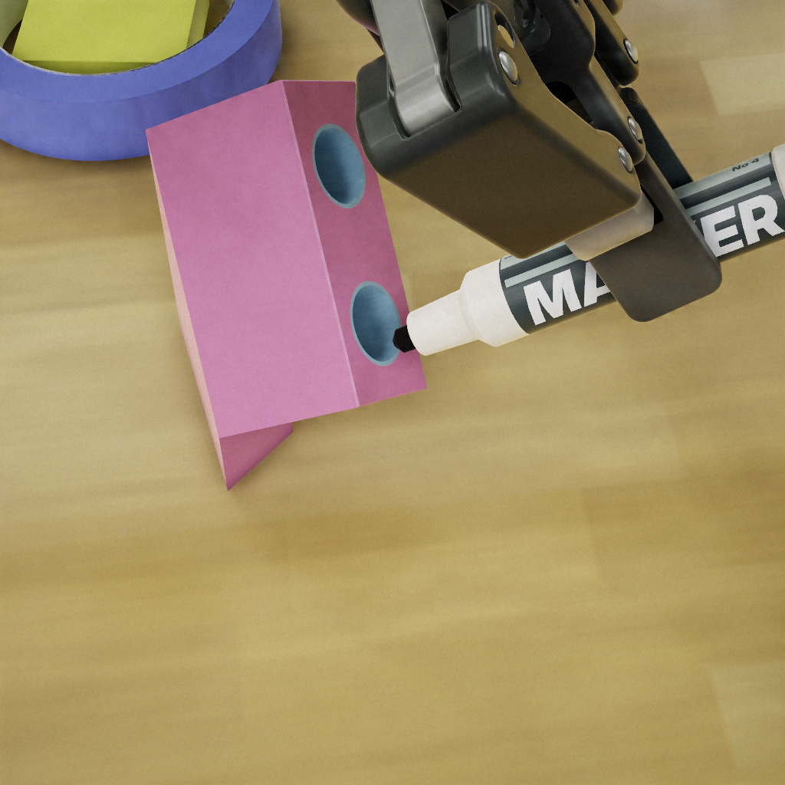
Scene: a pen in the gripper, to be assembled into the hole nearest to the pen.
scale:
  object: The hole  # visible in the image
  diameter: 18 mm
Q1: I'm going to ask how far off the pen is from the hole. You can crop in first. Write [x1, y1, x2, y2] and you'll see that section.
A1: [290, 160, 620, 490]
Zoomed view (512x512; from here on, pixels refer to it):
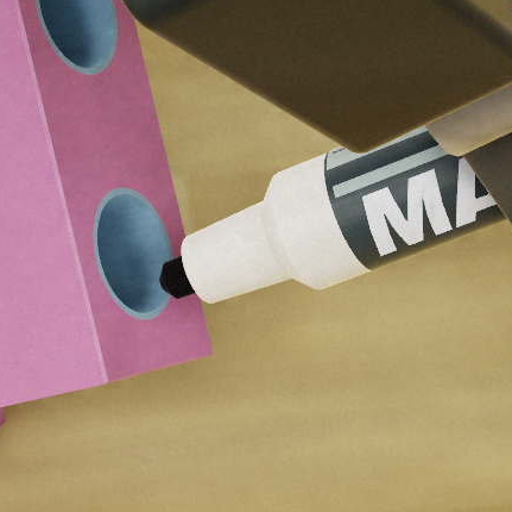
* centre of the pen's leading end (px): (163, 283)
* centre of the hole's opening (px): (134, 253)
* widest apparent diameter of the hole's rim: 122 px
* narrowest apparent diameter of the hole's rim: 69 px
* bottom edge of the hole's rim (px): (149, 312)
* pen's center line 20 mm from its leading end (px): (283, 237)
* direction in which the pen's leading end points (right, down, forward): [-0.87, 0.32, 0.37]
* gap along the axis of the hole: 4.7 mm
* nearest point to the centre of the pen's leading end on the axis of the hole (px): (159, 246)
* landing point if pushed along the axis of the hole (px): (137, 290)

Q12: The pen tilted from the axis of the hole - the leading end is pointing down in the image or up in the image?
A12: down

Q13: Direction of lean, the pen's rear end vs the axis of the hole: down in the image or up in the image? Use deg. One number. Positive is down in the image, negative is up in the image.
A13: -7

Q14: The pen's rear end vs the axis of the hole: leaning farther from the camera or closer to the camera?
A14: farther

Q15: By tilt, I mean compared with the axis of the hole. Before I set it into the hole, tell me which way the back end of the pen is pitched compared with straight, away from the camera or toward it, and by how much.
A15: Away from the camera by 13°

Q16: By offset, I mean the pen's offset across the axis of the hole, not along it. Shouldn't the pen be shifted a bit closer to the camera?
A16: No

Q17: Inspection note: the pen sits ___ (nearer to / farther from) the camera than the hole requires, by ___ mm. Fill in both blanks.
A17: Nearer to, 1.5 mm
